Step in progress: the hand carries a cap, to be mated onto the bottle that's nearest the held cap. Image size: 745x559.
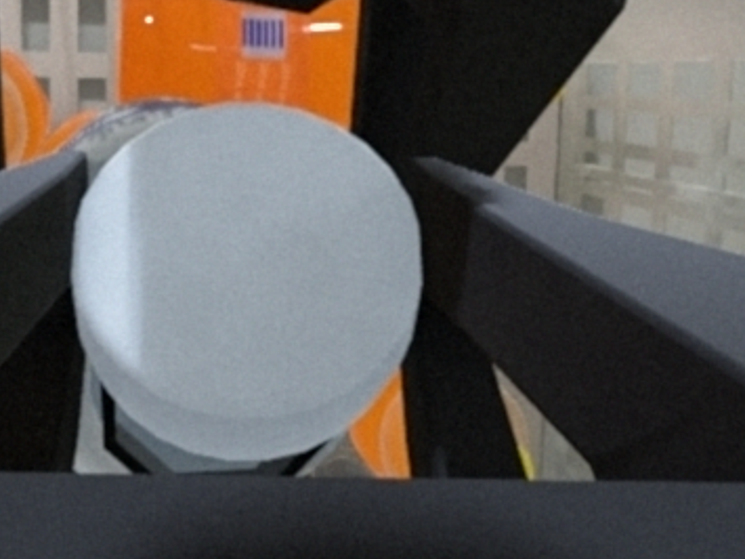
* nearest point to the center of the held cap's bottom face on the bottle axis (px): (227, 422)
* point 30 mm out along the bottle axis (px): (252, 489)

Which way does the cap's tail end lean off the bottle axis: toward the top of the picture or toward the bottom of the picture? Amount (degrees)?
34.3° up
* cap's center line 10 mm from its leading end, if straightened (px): (258, 325)
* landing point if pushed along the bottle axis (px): (233, 286)
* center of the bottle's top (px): (217, 395)
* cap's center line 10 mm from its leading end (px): (247, 256)

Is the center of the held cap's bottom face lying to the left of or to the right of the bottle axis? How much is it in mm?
2 mm right

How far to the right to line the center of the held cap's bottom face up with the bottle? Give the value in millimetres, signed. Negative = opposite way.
-2

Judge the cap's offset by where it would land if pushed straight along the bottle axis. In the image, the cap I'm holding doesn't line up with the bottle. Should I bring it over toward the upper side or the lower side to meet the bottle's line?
lower

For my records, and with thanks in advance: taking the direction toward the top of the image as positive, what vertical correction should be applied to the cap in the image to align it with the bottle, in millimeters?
-11 mm

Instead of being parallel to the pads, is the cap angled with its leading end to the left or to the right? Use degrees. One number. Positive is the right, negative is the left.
0.0
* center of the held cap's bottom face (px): (245, 304)
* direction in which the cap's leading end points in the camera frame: [-0.04, 0.43, 0.90]
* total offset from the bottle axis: 11 mm
